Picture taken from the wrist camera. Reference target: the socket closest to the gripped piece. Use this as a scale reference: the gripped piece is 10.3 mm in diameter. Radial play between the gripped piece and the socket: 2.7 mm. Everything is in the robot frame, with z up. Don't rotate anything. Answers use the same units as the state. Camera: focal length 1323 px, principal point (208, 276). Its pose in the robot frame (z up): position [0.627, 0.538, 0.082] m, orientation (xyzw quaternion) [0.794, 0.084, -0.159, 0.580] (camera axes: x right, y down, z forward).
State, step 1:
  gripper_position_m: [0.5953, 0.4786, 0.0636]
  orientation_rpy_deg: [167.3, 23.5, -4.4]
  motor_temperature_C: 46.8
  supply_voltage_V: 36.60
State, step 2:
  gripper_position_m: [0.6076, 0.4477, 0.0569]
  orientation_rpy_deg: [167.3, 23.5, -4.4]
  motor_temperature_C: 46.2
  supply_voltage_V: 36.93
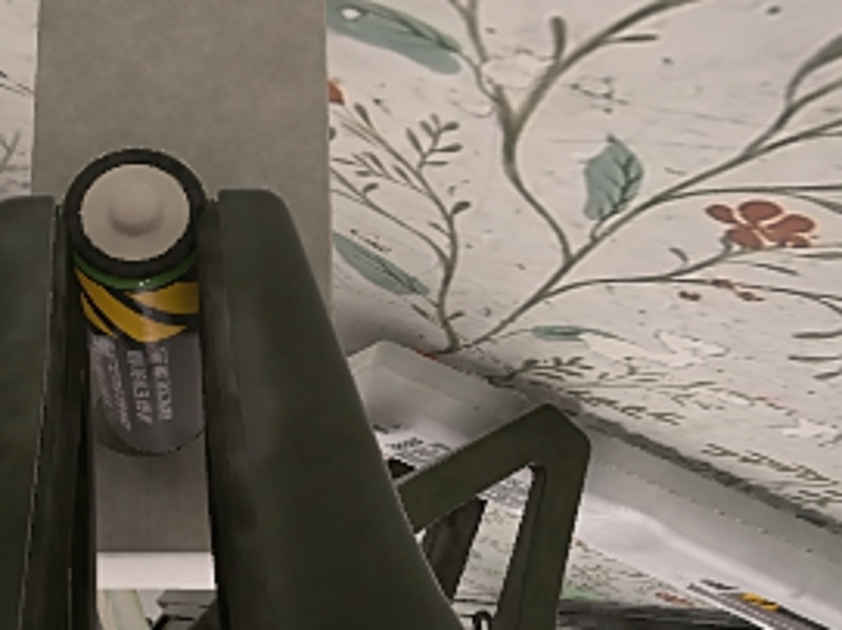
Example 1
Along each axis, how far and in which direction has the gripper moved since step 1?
[0.0123, -0.0309, -0.0067]
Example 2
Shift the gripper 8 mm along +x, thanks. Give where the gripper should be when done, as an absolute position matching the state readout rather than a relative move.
[0.6156, 0.4477, 0.0569]
